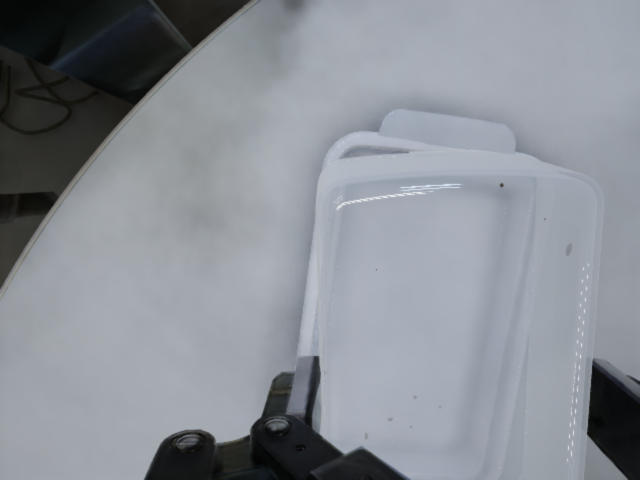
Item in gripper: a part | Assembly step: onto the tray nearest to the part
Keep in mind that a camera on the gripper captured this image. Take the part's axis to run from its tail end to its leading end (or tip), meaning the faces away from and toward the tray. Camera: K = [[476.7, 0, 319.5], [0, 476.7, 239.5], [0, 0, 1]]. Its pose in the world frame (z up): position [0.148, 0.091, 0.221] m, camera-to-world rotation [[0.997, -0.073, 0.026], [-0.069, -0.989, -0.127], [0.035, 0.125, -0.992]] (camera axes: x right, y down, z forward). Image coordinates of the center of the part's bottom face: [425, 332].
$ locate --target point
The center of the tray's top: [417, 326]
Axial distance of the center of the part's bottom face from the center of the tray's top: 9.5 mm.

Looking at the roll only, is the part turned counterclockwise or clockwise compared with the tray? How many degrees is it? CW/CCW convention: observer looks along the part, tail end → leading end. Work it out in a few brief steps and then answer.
Across its leading end, its midline runs from [321, 332] to [532, 332]
Matched to the tray, that would run from [322, 316] to [530, 348]
So it's rolled about 9° counterclockwise
Final answer: Counterclockwise, 9°

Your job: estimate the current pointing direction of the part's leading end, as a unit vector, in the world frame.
[0.12, 0.04, -0.99]

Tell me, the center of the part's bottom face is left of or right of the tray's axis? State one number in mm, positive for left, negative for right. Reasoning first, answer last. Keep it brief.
Leading end at [425, 332], tray at [417, 326]
Gap along the axis ≈ 9.5 mm
Pushed straight on, it lands at [419, 325]
Its miss has a component of 1.8 px right
Scale that way ≈ 2.28 px/mm
Offset = 1.8 / 2.28 = 0.8 mm
Final answer: -0.8

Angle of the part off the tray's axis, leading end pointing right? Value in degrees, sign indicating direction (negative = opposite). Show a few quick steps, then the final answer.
Leading end at [425, 332]
50 mm back along its center line: [447, 390]
If it were straight, that would be at [465, 383]
The difference has a component of 18.1 px left
At about 3.16 px/mm, that's 18.1 / 3.16 = 5.7 mm
Its tail end leans asin(5.7 / 50) = 7° that way, so its leading end points right
Final answer: 7

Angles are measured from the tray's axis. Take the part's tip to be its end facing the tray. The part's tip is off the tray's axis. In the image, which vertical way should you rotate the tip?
Down

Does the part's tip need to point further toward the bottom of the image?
Yes

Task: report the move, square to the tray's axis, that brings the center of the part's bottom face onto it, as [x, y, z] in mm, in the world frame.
[-0.8, -0.2, 0.0]

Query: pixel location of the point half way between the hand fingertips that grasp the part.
[438, 367]

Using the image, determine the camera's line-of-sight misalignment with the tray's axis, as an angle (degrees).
22°

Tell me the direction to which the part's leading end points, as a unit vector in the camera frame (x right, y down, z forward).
[0.08, -0.17, 0.98]

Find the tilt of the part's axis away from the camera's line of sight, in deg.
22°

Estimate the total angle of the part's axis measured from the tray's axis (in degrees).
7°
